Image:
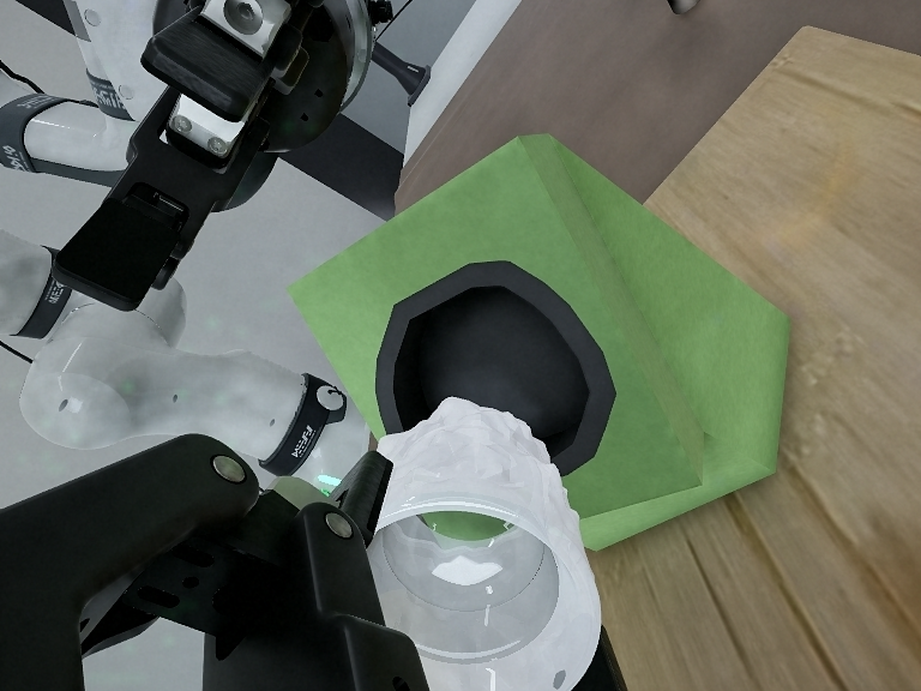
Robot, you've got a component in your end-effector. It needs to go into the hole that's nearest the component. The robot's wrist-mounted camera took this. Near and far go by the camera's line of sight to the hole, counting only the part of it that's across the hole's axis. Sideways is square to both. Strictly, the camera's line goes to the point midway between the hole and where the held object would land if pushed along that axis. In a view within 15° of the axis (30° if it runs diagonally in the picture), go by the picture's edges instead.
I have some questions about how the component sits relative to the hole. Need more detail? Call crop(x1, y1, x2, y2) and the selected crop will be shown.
crop(220, 211, 700, 691)
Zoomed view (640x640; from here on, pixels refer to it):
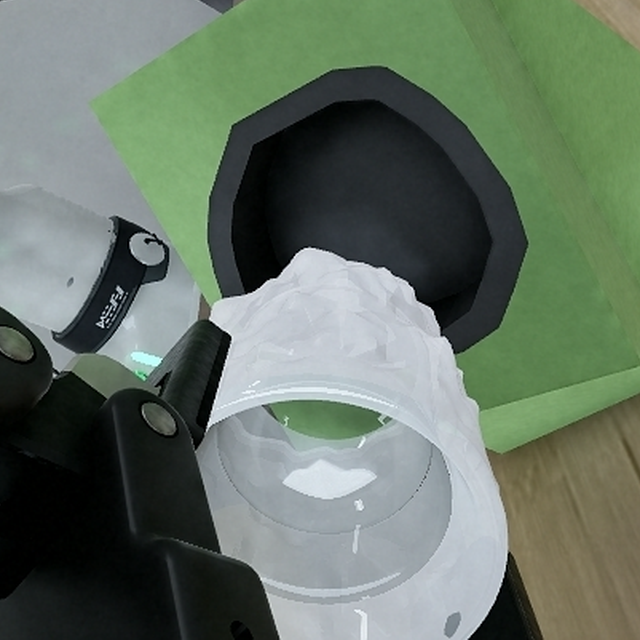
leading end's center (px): (319, 361)
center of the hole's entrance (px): (346, 236)
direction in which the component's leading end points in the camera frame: [0.06, -0.29, 0.95]
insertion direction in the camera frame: [0.36, -0.33, 0.87]
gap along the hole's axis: 7.8 mm
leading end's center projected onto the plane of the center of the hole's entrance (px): (332, 343)
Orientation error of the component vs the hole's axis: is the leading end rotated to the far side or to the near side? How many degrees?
far side, 12.4°
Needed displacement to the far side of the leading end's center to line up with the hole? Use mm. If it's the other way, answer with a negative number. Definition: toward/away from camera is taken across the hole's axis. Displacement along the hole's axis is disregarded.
-25.0
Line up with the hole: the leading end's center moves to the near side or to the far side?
near side
